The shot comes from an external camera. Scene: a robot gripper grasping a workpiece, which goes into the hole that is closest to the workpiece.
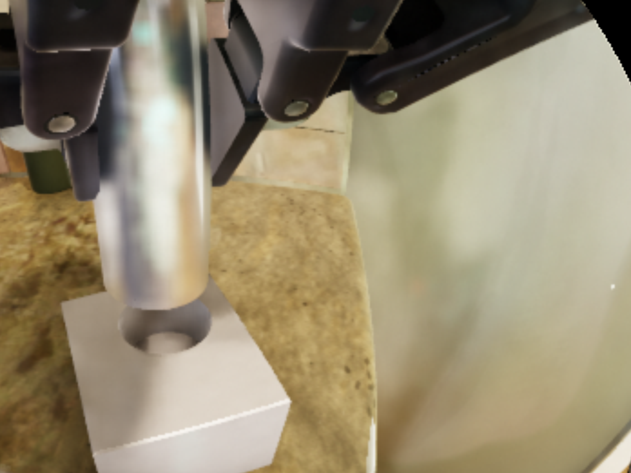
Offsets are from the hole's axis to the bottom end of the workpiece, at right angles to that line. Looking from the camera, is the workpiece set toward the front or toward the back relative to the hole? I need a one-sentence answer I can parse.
It is set toward the front.
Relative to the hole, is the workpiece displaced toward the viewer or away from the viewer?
Toward the viewer
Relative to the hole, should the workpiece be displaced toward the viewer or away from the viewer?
Away from the viewer
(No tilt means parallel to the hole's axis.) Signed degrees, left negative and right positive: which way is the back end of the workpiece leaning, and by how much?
+3°
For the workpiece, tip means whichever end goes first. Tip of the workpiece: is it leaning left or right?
Left.
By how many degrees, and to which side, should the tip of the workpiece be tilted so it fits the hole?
3° to the right
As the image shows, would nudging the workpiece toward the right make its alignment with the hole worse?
No
